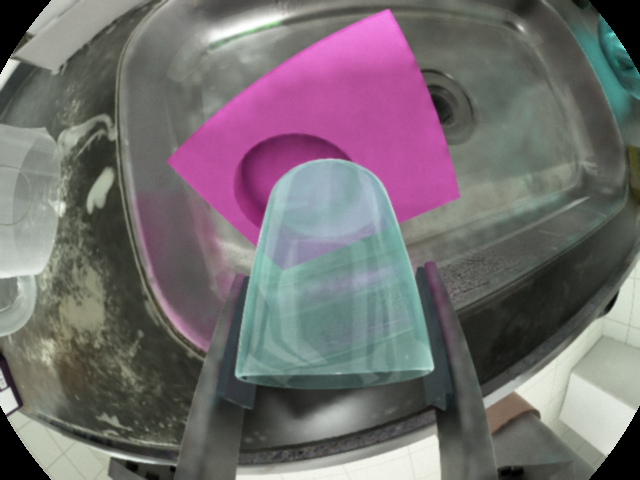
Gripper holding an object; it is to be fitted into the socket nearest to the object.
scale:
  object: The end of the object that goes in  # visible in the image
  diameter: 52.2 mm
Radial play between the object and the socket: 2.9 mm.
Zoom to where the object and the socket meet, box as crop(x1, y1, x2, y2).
crop(180, 110, 550, 480)
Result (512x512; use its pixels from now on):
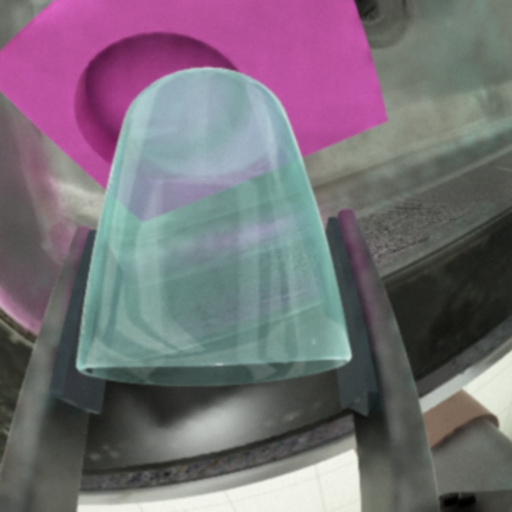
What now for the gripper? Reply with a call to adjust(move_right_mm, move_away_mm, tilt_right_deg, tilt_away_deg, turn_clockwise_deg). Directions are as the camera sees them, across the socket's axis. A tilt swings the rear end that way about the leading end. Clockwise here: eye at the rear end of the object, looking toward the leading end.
adjust(-14.3, -0.8, -1, -7, 0)
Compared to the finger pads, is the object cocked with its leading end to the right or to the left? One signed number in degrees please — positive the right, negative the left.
-1.3
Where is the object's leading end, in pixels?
[205, 131]
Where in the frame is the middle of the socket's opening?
[161, 116]
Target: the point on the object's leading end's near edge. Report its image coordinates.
[212, 64]
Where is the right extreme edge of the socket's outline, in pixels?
[249, 120]
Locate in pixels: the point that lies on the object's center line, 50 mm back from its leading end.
[211, 287]
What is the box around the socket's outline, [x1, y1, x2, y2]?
[74, 32, 250, 179]
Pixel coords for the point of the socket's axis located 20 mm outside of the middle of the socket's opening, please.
[156, 157]
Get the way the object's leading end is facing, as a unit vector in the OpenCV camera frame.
[-0.01, -0.79, 0.61]
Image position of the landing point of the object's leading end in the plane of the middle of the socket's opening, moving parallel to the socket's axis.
[204, 120]
